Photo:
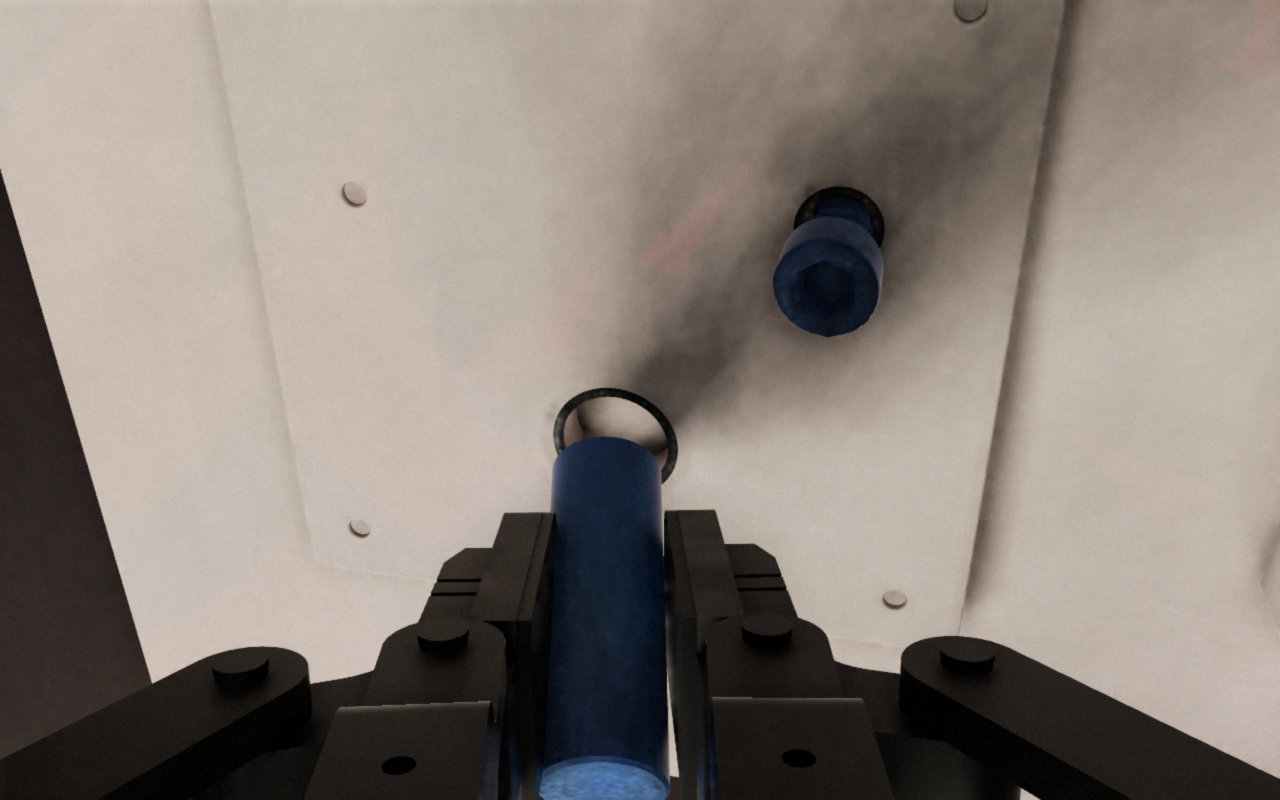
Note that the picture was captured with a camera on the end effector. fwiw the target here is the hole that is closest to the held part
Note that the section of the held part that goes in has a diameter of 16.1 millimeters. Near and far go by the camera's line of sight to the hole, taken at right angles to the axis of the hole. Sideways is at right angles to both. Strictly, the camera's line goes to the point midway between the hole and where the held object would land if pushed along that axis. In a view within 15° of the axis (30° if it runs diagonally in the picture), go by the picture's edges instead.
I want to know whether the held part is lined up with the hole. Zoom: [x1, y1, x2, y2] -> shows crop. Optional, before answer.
[170, 160, 810, 800]
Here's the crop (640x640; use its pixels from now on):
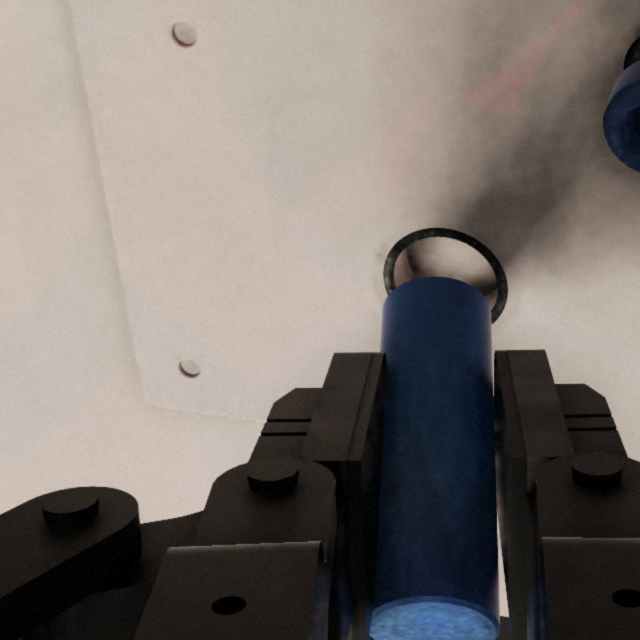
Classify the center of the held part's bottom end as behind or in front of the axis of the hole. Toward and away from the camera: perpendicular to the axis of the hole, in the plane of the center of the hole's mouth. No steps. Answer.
In front
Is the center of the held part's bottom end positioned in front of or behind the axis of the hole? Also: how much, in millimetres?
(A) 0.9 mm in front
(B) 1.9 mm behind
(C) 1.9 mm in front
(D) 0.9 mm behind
C
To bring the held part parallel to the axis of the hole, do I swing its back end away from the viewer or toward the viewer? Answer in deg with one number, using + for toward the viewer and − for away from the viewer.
+11
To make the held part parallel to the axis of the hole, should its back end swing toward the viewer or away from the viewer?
Toward
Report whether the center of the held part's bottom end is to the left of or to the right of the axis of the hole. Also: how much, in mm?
0.5 mm right
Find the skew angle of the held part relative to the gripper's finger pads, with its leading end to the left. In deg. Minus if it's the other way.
-1
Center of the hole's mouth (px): (445, 283)
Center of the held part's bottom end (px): (436, 310)
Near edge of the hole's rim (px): (463, 241)
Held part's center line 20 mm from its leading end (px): (435, 423)
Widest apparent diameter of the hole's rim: 108 px
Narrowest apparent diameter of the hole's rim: 88 px
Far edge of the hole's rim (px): (427, 323)
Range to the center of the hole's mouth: 18.1 cm
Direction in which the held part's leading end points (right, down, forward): [-0.01, -0.72, 0.69]
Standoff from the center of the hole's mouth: 9.8 mm
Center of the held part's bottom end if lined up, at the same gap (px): (429, 318)
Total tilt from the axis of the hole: 20 degrees
